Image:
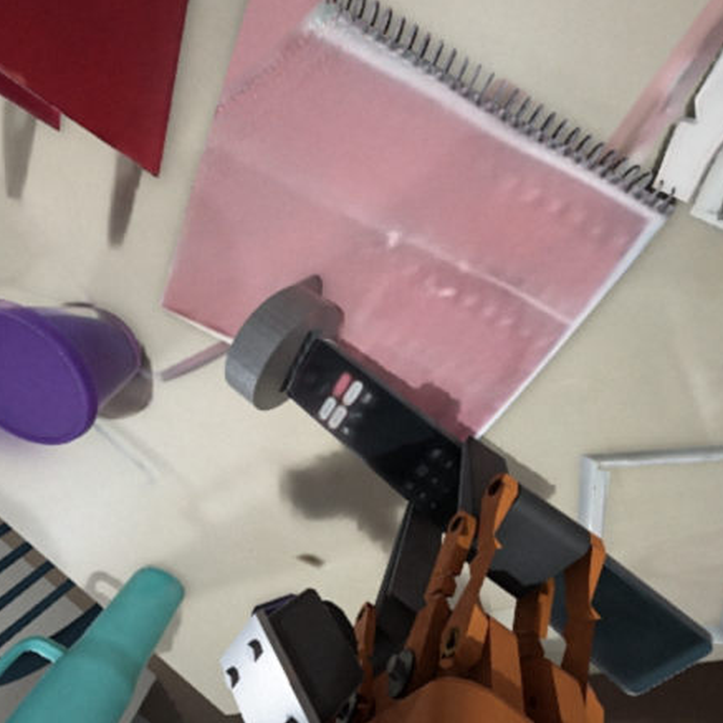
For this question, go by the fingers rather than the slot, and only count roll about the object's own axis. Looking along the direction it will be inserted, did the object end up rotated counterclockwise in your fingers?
No
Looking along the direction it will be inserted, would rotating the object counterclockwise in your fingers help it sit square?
Yes
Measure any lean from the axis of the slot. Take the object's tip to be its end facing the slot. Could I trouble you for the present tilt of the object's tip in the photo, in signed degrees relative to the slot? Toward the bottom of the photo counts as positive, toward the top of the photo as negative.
-2°
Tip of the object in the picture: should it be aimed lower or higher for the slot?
lower
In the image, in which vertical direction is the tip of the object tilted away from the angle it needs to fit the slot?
Up
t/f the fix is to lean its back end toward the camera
false
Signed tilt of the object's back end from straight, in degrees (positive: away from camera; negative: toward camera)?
-3°
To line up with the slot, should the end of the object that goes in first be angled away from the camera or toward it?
toward
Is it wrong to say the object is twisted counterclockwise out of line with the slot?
Yes
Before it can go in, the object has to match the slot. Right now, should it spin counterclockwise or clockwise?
counterclockwise
